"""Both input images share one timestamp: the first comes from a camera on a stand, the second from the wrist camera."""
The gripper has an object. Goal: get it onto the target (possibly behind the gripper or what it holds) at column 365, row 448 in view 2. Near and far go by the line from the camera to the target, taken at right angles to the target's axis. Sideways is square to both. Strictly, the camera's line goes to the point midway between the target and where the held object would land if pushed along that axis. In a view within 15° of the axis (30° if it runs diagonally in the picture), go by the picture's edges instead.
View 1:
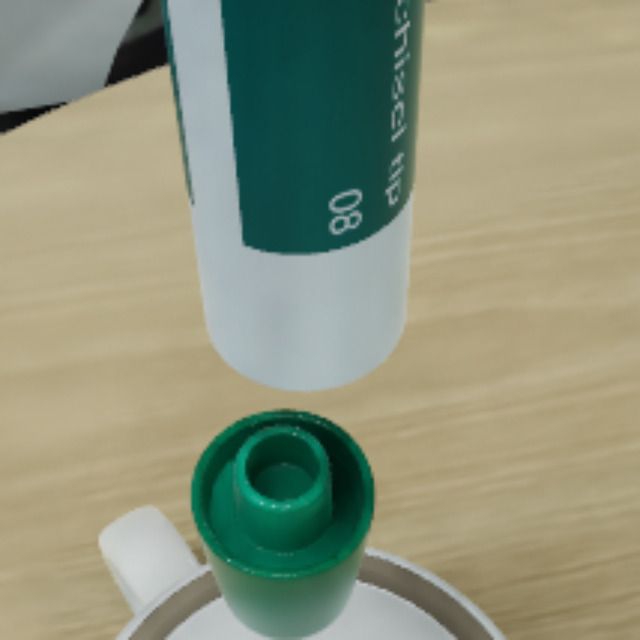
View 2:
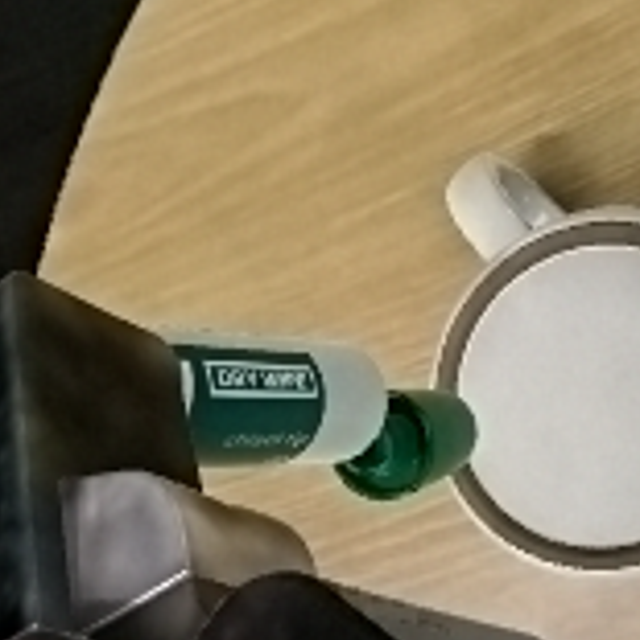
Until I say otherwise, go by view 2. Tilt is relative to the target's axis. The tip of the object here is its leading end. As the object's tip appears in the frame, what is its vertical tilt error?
Tip tilted down
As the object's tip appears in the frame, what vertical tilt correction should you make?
Tip tilted up
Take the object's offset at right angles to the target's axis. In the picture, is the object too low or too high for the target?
It's too high in the picture.
